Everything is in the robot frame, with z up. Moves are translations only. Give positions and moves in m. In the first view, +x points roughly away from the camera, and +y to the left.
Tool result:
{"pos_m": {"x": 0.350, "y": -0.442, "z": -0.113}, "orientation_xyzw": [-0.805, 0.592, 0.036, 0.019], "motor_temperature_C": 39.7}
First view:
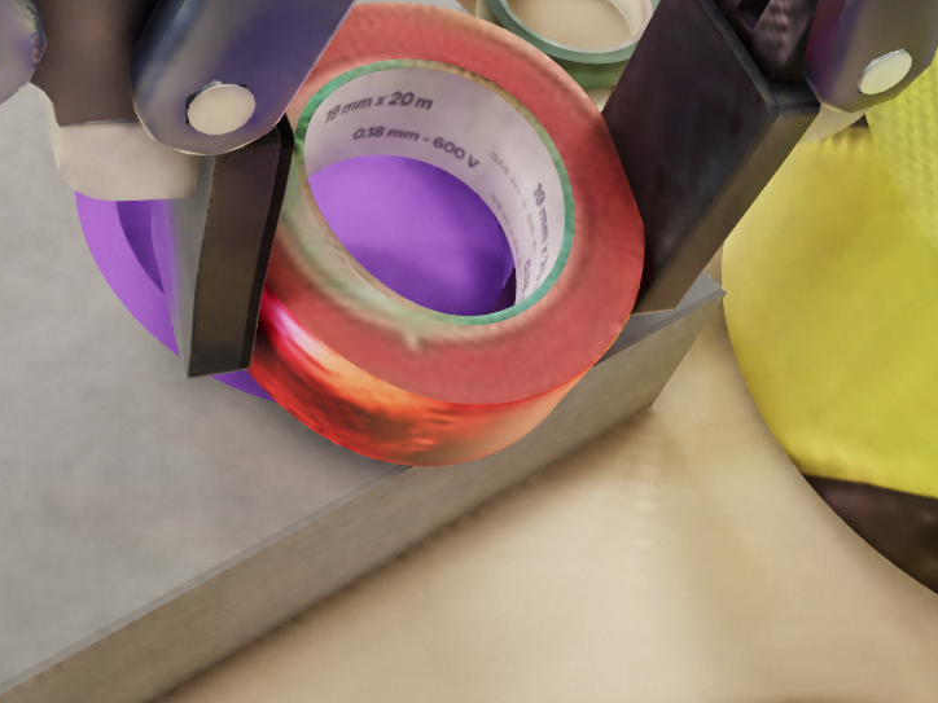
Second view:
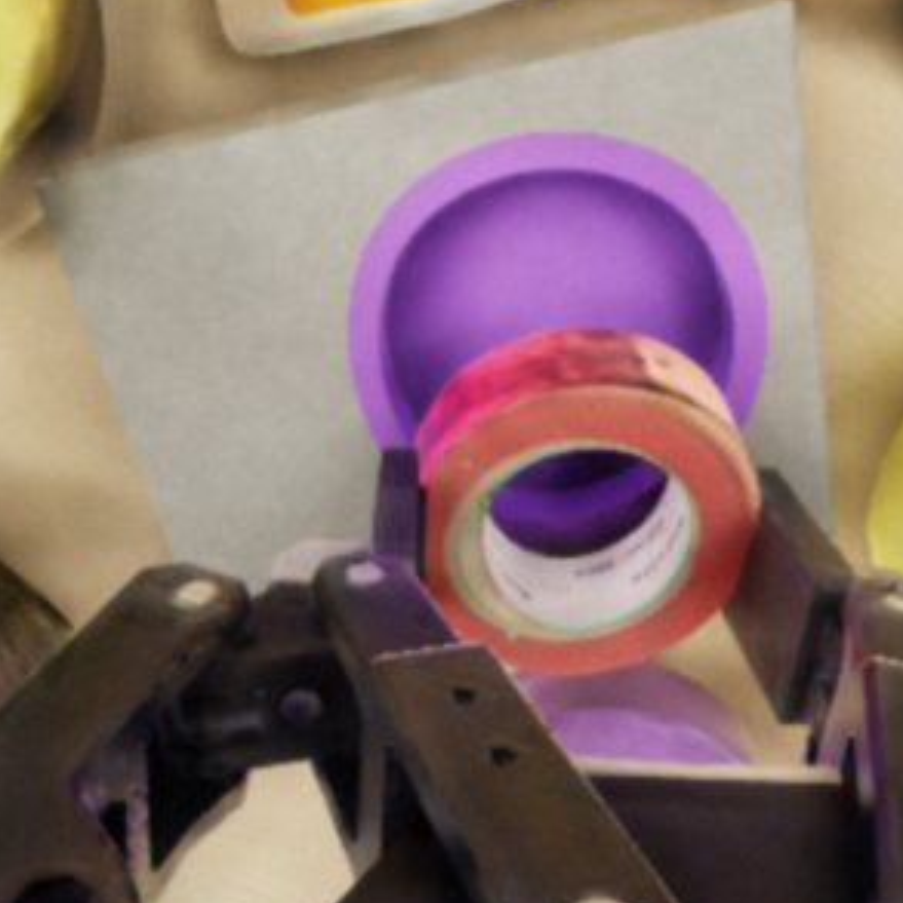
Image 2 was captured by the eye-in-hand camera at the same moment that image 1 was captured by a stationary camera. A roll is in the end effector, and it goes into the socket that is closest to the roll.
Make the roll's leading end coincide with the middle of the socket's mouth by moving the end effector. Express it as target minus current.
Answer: {"x": 0.015, "y": 0.010, "z": -0.005}
